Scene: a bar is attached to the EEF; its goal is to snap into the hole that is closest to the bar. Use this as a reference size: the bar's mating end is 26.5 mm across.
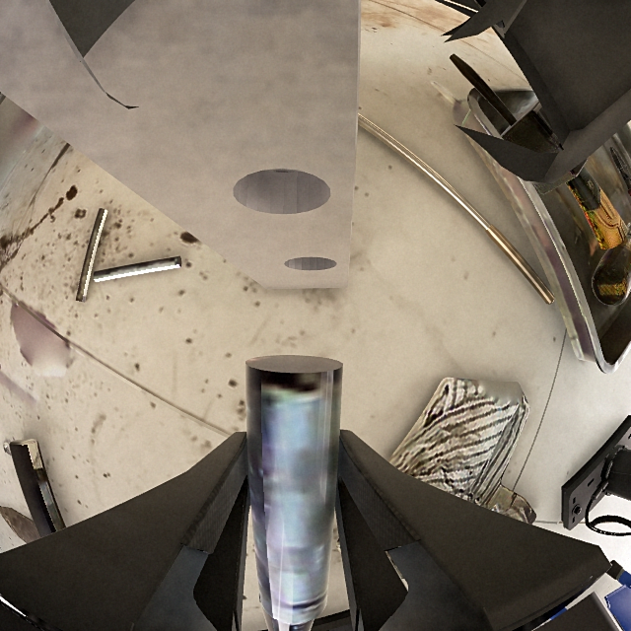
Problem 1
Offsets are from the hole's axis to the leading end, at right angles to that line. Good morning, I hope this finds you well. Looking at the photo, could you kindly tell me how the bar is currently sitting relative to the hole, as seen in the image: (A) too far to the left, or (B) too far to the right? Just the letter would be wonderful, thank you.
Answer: B
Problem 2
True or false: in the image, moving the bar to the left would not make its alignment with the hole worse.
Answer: True
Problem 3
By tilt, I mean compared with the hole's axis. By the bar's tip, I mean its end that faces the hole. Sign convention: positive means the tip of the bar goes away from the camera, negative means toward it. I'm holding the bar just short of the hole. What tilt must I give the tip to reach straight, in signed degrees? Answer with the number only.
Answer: 7
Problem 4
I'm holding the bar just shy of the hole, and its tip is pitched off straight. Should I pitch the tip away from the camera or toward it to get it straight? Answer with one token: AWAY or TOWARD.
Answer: AWAY
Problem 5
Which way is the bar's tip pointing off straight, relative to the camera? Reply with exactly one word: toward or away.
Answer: toward
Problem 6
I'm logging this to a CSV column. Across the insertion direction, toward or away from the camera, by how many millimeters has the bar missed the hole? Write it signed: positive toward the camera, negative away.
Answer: -6
